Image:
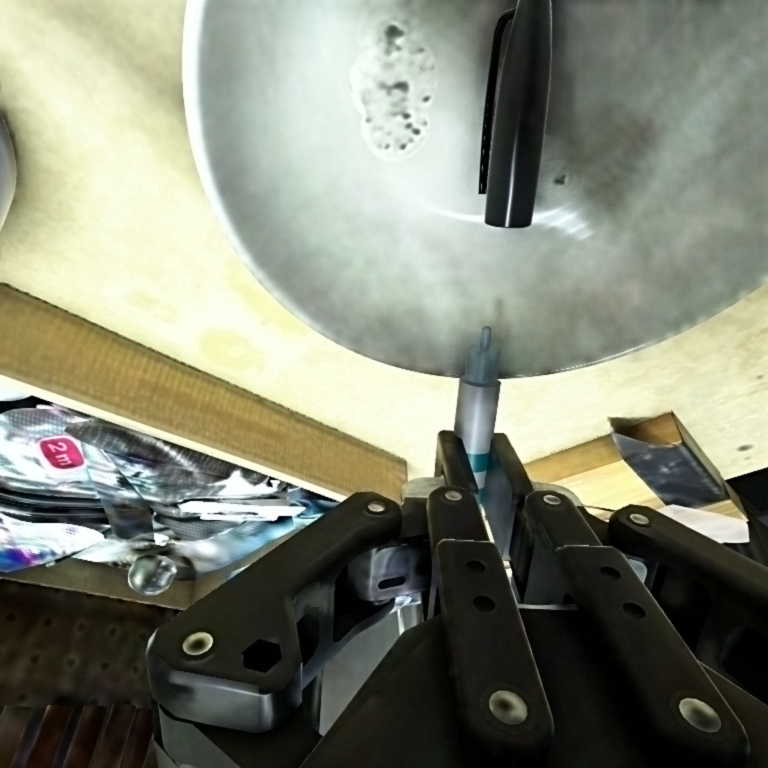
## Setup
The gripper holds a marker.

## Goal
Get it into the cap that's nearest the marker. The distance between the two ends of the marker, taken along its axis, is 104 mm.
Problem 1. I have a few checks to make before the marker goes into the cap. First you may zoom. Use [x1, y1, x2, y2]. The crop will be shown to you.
[380, 160, 640, 420]
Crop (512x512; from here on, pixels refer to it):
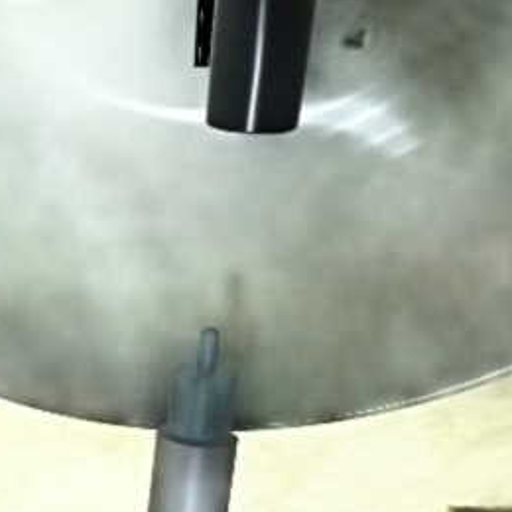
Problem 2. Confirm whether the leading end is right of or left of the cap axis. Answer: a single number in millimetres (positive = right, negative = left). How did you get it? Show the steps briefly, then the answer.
Leading end at [210, 326], cap at [250, 125]
Gap along the axis ≈ 28.3 mm
Pushed straight in, it lands at [233, 127]
Its miss has a component of 17.6 px left
Scale that way ≈ 7.59 px/mm
Offset = 17.6 / 7.59 = 2.3 mm
So: -2.3
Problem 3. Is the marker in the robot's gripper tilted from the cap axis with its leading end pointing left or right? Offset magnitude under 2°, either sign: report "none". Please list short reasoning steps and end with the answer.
Leading end at [210, 326]
20 mm back along its center line: [194, 455]
If it were straight, that would be at [197, 448]
The difference has a component of 1.6 px left
At about 6.61 px/mm, that's 1.6 / 6.61 = 0.2 mm
Its tail end leans asin(0.2 / 20) = 1° that way, so its leading end points right
So: none
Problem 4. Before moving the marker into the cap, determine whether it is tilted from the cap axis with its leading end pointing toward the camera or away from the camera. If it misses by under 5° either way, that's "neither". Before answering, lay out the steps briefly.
Leading end at [210, 326]
20 mm back along its center line: [194, 455]
If it were straight, that would be at [197, 448]
The difference has a component of 8.8 px toward the camera
At about 2.95 px/mm, that's 8.8 / 2.95 = 3.0 mm
Its tail end leans asin(3.0 / 20) = 9° that way, so its leading end points away from the camera
So: away
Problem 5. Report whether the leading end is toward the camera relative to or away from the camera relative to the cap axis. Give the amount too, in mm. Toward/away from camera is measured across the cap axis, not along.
1.9 mm toward
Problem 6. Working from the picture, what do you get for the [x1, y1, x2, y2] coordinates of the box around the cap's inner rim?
[210, 118, 291, 133]
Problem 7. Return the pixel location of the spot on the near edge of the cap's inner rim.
[250, 133]
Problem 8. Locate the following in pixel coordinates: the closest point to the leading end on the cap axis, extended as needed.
[227, 323]
